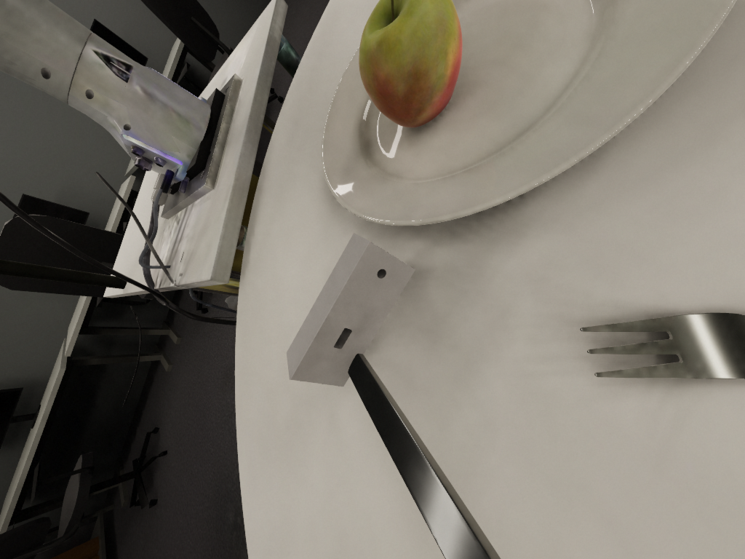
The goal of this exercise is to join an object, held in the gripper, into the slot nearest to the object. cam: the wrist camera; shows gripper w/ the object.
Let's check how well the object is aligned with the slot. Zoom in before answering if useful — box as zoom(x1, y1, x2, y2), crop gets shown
zoom(280, 260, 440, 420)
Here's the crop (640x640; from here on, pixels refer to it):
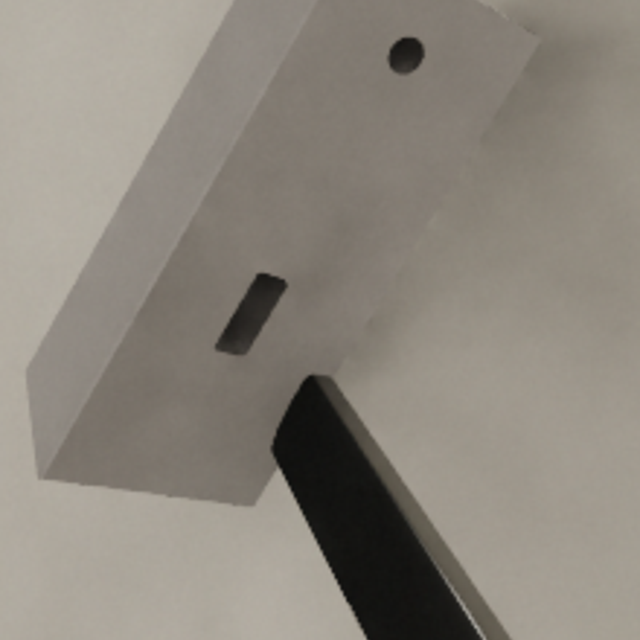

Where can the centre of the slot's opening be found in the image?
(251, 315)

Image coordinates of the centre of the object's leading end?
(298, 409)

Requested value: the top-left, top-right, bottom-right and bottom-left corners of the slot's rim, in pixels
(258, 271), (290, 281), (244, 357), (212, 349)

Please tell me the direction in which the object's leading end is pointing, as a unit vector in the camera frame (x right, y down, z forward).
[-0.47, -0.34, 0.82]

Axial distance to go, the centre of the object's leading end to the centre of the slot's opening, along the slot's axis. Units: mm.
22 mm

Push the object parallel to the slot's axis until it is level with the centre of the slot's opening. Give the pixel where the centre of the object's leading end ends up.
(245, 302)

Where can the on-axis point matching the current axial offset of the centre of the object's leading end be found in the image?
(305, 423)

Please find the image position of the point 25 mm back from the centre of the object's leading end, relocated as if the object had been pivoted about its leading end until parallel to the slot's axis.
(389, 592)

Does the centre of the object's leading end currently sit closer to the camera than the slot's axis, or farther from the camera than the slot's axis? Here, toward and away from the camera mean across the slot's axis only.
closer

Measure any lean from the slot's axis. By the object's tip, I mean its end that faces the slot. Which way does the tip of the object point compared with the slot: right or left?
Left

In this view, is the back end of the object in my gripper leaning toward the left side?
No
